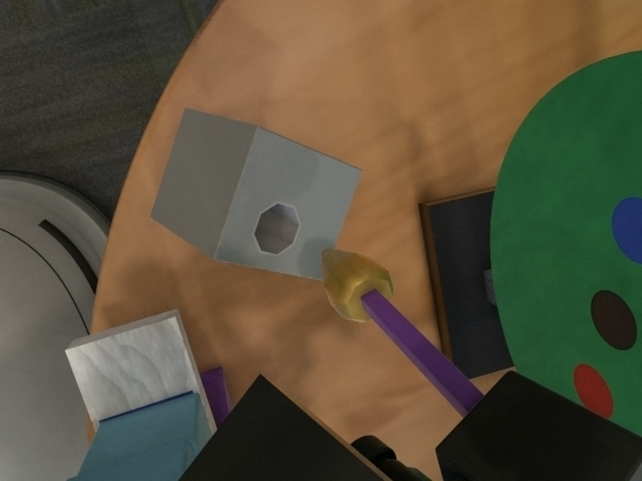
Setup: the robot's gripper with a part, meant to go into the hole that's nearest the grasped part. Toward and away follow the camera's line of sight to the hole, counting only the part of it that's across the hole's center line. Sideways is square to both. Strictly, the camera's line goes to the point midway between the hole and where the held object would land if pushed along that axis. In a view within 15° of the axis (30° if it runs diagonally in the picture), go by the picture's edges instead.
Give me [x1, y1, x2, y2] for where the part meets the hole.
[190, 110, 550, 470]
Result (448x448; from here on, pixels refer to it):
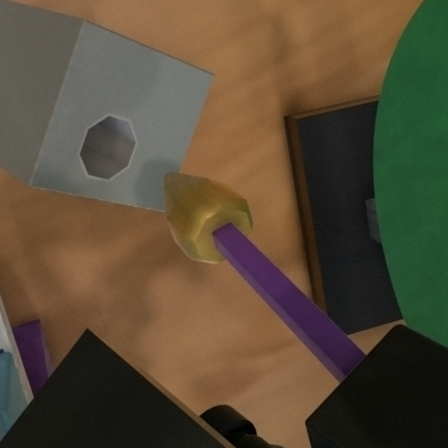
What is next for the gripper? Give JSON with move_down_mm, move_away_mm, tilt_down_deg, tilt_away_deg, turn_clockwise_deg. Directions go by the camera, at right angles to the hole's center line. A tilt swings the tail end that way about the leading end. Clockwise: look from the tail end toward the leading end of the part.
{"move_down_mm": -0.1, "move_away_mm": -0.5, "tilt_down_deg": -12, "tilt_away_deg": 9, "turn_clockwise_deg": 0}
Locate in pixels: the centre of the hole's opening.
[108, 148]
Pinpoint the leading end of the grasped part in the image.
[169, 179]
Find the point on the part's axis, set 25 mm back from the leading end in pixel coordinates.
[232, 244]
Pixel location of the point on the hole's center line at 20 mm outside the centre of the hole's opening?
[165, 176]
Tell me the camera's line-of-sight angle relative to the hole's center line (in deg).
38
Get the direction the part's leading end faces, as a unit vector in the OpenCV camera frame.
[-0.41, -0.41, 0.81]
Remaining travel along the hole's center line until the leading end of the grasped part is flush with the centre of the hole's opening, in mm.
20.8 mm
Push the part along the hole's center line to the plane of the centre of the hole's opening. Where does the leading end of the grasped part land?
[110, 149]
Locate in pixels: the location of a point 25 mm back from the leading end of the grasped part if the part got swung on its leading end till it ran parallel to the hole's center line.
[262, 225]
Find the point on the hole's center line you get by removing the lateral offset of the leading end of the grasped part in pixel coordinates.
[167, 177]
